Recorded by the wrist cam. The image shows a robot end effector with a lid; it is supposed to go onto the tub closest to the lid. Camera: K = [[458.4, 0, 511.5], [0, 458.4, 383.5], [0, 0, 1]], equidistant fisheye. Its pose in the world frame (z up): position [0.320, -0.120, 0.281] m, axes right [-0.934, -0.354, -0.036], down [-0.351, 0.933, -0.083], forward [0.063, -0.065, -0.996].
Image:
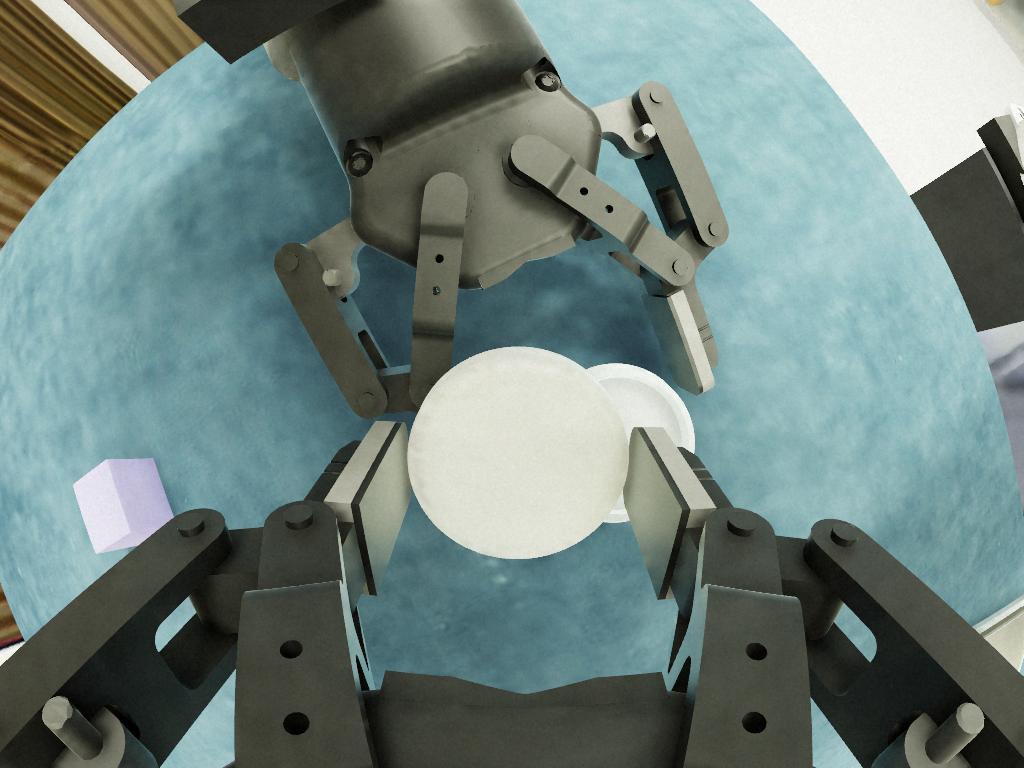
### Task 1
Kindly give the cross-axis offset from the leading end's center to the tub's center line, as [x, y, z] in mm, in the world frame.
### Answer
[-27.5, -11.3, 0.0]
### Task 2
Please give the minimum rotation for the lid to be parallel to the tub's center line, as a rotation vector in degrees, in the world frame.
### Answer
[17, 9, 0]
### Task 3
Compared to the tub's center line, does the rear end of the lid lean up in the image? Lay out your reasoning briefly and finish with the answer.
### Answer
Leading end at (517, 451)
10 mm back along its center line: (518, 466)
If it were straight, that would be at (516, 453)
The difference has a component of 13.2 px down in the image
At about 4.13 px/mm, that's 13.2 / 4.13 = 3.2 mm
Its rear end leans asin(3.2 / 10) = 19° that way, so its leading end points up in the image
Answer: no
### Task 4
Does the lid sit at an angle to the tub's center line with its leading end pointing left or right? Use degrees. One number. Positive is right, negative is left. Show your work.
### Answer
Leading end at (517, 451)
10 mm back along its center line: (518, 466)
If it were straight, that would be at (516, 453)
The difference has a component of 1.7 px right
At about 4.16 px/mm, that's 1.7 / 4.16 = 0.4 mm
Its rear end leans asin(0.4 / 10) = 2° that way, so its leading end points left
Answer: -2
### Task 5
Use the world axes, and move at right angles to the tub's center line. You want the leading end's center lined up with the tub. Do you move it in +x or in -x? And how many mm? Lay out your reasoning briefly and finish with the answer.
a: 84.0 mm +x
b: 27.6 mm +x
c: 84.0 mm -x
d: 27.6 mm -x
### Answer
Move right ≈ 29.7 mm, along [-0.94, -0.35, 0.00]
Move down in the image ≈ -0.8 mm, along [-0.35, 0.94, 0.00]
x: 29.7 × -0.94 + -0.8 × -0.35 = -27.6 mm
Answer: d
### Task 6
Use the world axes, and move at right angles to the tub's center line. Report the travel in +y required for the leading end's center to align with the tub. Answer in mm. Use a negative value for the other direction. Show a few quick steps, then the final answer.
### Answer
Move right ≈ 29.7 mm, along [-0.94, -0.35, 0.00]
Move down in the image ≈ -0.8 mm, along [-0.35, 0.94, 0.00]
y: 29.7 × -0.35 + -0.8 × 0.94 = -11.1 mm
Answer: -11.1
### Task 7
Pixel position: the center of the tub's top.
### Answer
(623, 445)
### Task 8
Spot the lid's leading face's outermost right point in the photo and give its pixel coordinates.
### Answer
(621, 448)
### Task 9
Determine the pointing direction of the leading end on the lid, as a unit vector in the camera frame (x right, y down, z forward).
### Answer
[-0.01, -0.24, 0.97]
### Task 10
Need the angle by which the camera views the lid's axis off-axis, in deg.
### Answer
22 deg
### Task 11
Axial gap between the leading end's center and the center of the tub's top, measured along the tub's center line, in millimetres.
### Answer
Unclear from nearly end-on: roughly 6 to 20 mm. A look from the side would settle it.
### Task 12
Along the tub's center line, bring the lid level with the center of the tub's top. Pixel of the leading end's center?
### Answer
(518, 449)
